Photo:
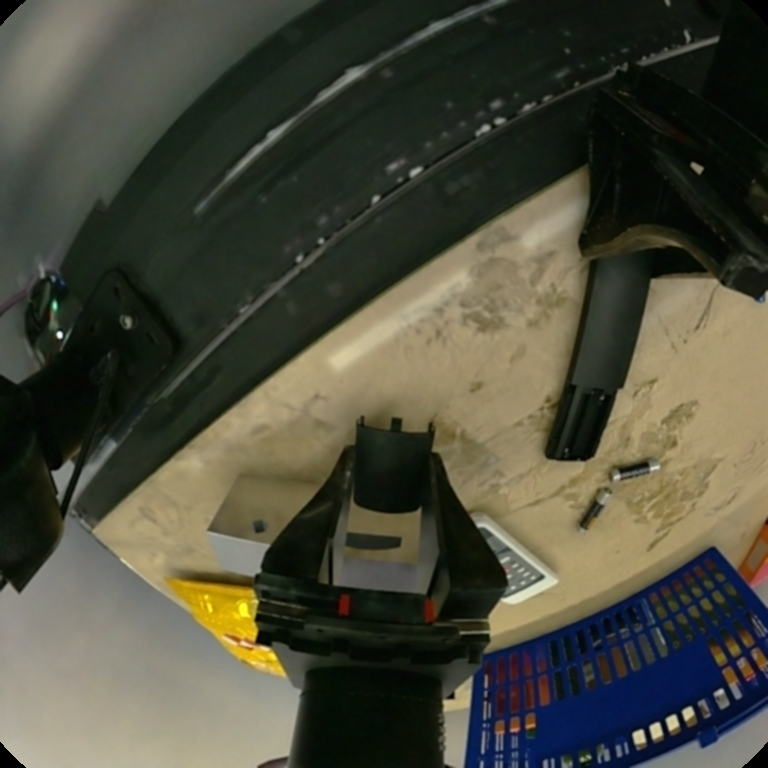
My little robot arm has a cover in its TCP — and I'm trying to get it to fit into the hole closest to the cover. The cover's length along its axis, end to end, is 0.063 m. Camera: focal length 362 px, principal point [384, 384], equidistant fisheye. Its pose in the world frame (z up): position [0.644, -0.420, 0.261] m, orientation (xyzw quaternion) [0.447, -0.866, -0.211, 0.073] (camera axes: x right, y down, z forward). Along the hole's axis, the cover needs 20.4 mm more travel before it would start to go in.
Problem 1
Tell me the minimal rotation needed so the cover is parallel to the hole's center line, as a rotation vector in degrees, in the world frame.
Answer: [1, 1, 1]

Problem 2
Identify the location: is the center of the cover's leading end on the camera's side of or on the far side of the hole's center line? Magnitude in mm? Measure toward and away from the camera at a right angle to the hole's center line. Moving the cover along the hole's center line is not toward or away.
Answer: far side, 8.0 mm

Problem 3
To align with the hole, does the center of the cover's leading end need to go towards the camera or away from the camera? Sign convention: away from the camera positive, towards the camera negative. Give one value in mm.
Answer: -8.0

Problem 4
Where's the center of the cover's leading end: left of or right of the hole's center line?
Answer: right

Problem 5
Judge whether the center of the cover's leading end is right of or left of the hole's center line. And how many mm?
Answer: right, 10.5 mm

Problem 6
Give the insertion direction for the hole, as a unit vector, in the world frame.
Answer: [-0.77, 0.64, 0.00]

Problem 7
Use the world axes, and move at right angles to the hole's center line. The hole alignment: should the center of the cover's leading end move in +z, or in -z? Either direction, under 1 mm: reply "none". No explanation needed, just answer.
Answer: +z

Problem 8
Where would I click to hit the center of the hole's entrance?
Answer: [365, 541]

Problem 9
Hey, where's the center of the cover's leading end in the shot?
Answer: [386, 509]

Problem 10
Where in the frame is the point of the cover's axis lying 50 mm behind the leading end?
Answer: [394, 438]

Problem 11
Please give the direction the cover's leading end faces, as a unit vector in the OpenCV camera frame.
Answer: [-0.08, 0.89, 0.45]

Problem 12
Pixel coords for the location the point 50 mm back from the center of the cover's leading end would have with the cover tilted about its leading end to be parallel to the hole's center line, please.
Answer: [392, 437]

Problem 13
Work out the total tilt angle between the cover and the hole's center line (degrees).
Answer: 1.4°
